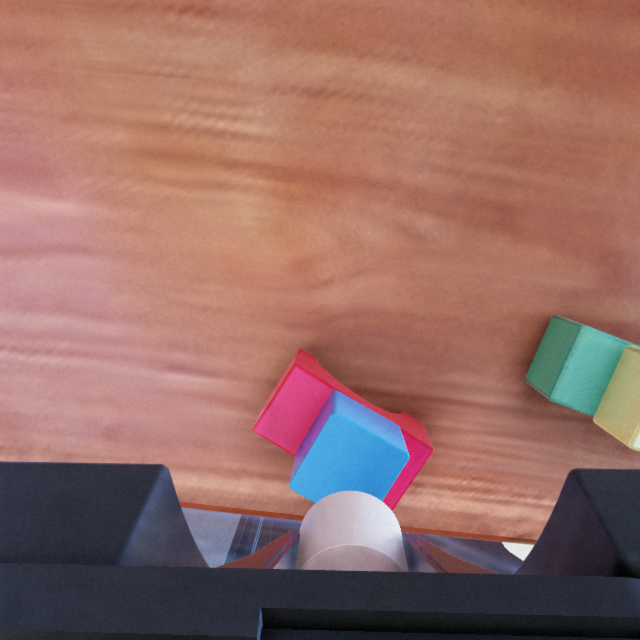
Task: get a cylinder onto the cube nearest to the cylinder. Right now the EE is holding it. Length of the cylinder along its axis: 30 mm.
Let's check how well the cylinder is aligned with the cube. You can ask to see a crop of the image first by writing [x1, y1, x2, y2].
[160, 320, 480, 640]
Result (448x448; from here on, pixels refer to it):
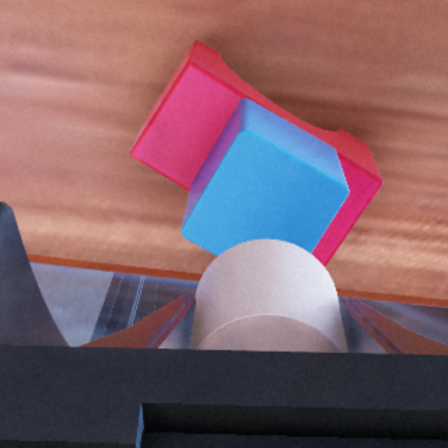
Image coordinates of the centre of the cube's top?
(264, 212)
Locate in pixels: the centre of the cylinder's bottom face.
(266, 306)
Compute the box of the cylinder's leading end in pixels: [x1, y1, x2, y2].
[195, 238, 338, 373]
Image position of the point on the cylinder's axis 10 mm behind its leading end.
(267, 332)
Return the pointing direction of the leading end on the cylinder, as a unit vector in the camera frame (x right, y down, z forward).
[0.04, -0.13, 0.99]
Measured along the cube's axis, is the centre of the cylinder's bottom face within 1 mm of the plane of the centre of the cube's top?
No
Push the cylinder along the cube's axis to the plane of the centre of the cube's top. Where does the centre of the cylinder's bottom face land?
(264, 250)
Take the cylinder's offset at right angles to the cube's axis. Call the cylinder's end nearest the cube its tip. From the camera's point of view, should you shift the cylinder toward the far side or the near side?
The near side
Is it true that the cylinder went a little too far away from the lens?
Yes
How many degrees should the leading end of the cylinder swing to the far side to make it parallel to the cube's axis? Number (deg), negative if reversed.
-1
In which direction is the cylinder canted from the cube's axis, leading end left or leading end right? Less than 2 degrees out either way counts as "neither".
neither
